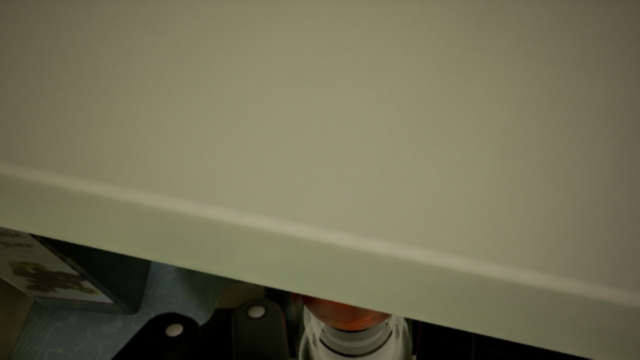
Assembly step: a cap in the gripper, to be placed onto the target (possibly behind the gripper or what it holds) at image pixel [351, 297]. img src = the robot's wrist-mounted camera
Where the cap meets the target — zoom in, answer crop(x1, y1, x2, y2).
crop(240, 160, 440, 360)
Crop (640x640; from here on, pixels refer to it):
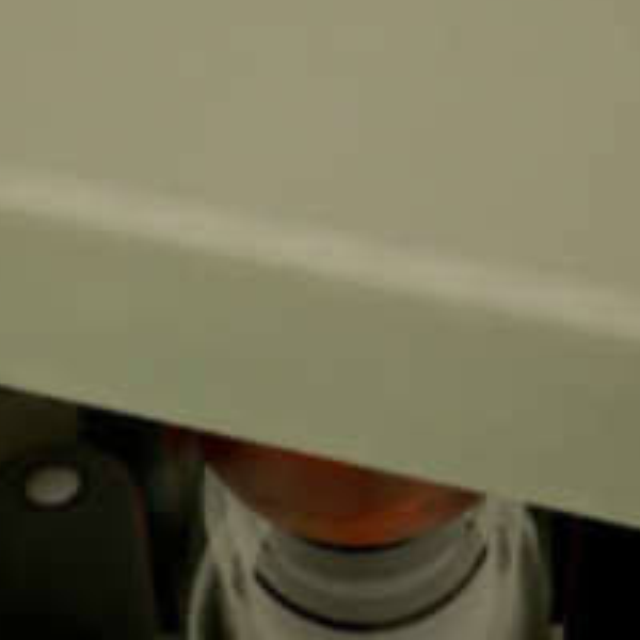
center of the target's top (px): [357, 439]
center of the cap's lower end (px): [359, 372]
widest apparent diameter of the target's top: 286 px
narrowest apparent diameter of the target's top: 275 px
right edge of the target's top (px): [501, 425]
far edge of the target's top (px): [344, 304]
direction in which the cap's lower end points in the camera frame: [0.06, 0.48, 0.88]
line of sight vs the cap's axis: 20°
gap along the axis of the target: 6.4 mm
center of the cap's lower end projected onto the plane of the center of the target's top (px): [361, 395]
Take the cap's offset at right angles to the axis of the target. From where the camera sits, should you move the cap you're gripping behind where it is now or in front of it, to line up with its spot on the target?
In front
